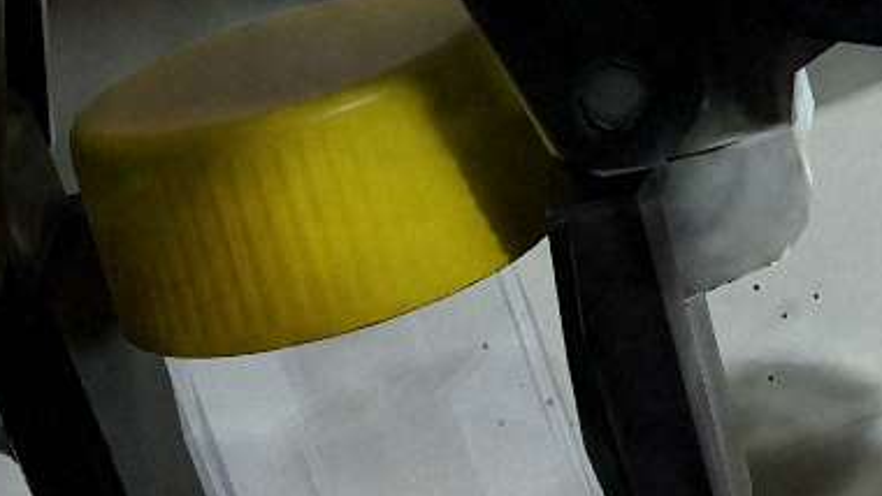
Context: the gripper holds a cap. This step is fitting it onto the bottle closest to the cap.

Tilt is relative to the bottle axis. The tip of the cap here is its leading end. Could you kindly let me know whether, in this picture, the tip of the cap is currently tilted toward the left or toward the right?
The tip is tilted toward the left.

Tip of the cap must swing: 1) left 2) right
2

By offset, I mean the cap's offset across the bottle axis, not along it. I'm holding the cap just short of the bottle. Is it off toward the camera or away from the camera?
It's off away from the camera.

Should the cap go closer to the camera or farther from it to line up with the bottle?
Closer

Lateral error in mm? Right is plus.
1.6 mm

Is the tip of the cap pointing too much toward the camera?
Yes

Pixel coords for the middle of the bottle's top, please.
(348, 338)

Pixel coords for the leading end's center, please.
(345, 264)

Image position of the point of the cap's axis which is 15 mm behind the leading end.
(290, 80)

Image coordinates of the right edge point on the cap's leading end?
(564, 195)

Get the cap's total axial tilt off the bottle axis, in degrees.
10 deg
